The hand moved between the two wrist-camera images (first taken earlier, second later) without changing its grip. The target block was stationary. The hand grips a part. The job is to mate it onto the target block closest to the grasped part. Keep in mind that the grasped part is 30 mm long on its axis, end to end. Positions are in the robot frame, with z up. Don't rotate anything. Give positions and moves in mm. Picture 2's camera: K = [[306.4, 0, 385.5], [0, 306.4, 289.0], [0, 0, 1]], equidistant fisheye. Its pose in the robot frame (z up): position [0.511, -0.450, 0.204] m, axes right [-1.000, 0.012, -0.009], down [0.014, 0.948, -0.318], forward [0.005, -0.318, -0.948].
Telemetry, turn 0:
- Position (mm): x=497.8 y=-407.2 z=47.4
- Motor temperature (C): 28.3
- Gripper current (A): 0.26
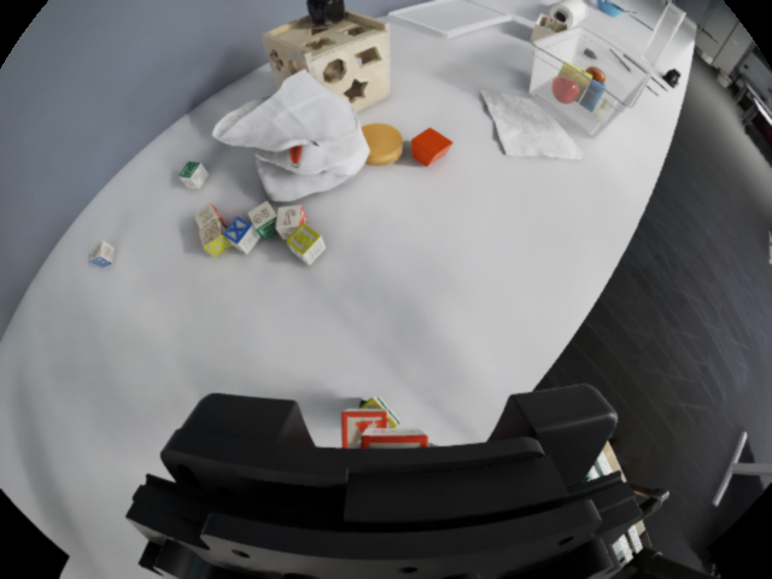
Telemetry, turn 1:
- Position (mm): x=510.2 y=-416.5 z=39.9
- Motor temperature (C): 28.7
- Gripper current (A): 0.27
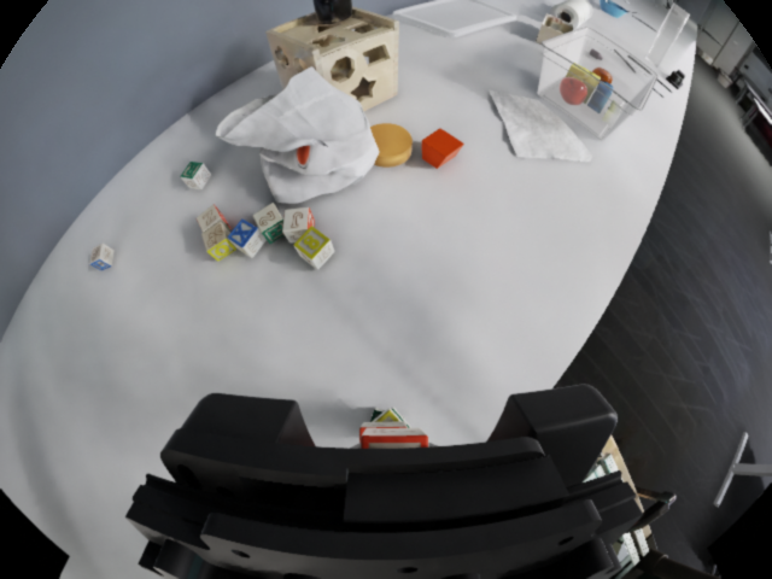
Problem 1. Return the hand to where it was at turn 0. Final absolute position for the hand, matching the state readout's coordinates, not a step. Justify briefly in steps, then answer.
Now at x=510.2 y=-416.5 z=39.9
Move by x=-12.4 y=9.3 z=7.5
x: 510.2 - 12.4 = 497.8
y: -416.5 + 9.3 = -407.2
z: 39.9 + 7.5 = 47.4
Answer: x=497.8 y=-407.2 z=47.4
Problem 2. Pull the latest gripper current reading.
0.27 A
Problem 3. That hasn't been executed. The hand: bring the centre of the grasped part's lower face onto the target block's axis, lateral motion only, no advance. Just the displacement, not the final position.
x=5.3 y=2.8 z=0.0
